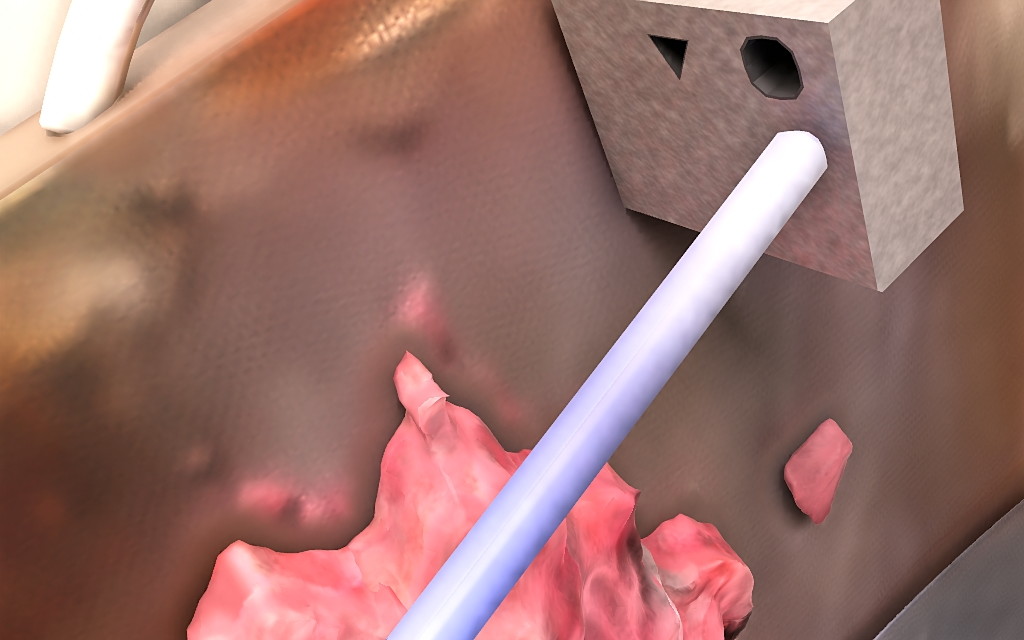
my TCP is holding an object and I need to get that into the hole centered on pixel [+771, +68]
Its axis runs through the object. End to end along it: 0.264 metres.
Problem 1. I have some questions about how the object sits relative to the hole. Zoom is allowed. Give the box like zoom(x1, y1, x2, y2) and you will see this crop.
zoom(640, 20, 970, 350)
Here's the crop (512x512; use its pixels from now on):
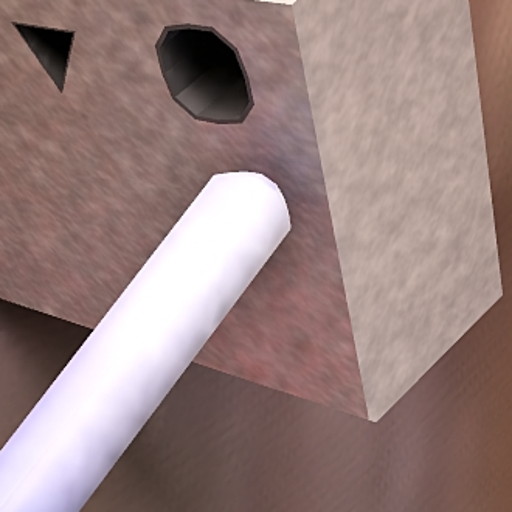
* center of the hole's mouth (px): (203, 74)
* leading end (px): (256, 196)
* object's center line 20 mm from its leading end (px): (122, 373)
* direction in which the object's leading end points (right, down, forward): [0.60, -0.73, 0.33]
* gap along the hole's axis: 3 mm
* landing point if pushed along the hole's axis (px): (279, 176)

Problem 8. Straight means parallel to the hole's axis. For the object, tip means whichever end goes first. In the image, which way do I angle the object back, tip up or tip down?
Tip down

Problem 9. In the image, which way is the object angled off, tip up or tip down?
Tip up
